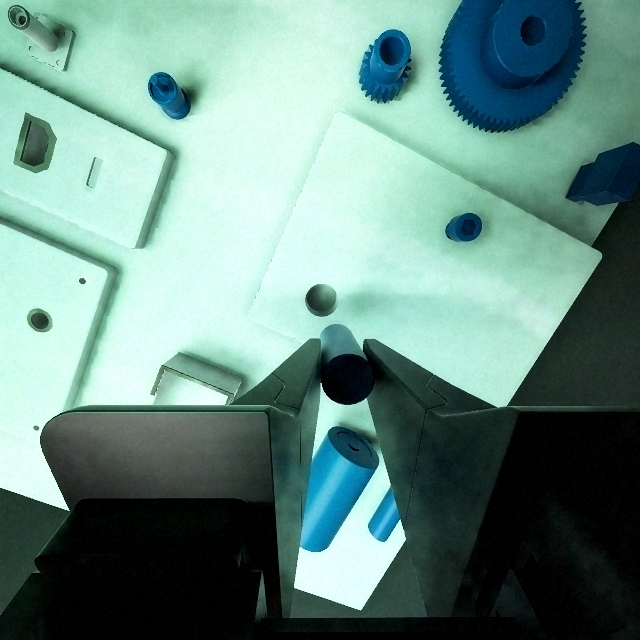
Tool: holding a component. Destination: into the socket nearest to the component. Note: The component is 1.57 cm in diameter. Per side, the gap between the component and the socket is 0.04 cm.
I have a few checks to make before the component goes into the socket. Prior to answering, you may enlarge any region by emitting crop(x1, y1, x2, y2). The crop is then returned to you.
crop(220, 260, 420, 460)
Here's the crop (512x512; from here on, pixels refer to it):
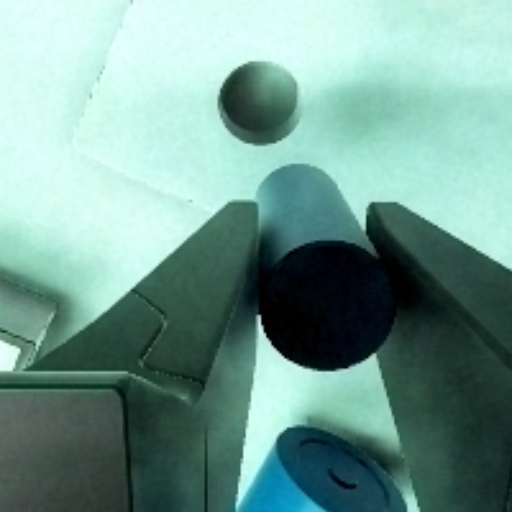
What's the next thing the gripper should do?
Tilt the component's rear end 2.9 deg toward the bottom of the picture, pivoting on its leading end. Shift the component 0.57 cm left and 1.50 cm toward the top of the picture. Then slide it straight in.
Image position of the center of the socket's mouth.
(261, 103)
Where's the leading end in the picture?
(297, 207)
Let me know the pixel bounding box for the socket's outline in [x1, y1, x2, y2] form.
[218, 60, 303, 144]
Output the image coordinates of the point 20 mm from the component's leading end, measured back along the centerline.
(307, 238)
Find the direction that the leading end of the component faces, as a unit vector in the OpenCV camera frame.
[-0.02, -0.17, 0.99]
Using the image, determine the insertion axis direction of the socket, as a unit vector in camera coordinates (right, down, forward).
[-0.03, -0.21, 0.98]
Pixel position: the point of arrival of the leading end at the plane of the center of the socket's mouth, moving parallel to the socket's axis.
(289, 176)
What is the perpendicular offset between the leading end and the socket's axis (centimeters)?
1.61 cm
